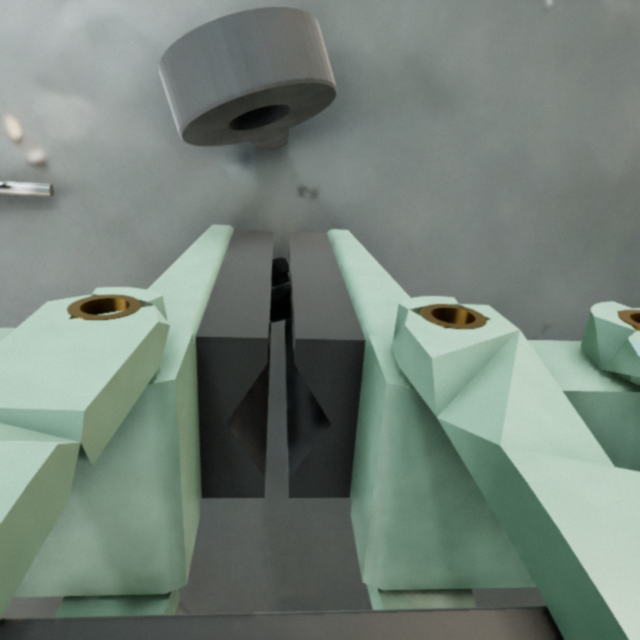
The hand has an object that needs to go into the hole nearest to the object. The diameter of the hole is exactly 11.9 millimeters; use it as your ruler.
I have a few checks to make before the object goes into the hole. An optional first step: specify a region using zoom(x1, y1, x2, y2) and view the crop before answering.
zoom(70, 50, 420, 400)
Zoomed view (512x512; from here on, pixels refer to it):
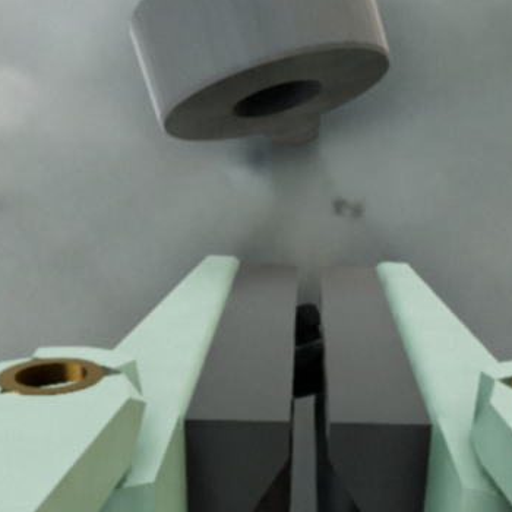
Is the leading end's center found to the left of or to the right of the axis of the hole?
left
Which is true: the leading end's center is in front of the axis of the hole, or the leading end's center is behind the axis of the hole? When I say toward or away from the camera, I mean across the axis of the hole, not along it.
behind
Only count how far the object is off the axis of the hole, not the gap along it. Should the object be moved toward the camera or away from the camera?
toward the camera
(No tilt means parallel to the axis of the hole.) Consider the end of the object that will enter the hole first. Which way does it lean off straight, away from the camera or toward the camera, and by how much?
Away from the camera, 2°
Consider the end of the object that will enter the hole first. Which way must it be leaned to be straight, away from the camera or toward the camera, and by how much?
Toward the camera, 2°
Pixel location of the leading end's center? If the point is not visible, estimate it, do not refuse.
(296, 306)
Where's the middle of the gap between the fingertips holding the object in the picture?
(306, 347)
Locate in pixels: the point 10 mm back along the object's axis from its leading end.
(319, 379)
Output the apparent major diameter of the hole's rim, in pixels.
96
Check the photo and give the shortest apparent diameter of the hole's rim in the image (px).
27
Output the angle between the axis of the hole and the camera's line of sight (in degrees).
75
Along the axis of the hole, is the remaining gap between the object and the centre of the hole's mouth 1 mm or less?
no
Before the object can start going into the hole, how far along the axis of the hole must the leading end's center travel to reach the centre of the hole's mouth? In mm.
25.2 mm
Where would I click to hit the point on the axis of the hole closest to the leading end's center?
(336, 294)
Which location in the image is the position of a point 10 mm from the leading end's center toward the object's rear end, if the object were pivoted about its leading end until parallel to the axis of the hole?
(318, 379)
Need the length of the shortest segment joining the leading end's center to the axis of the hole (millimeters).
5.7
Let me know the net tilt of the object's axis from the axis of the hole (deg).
2
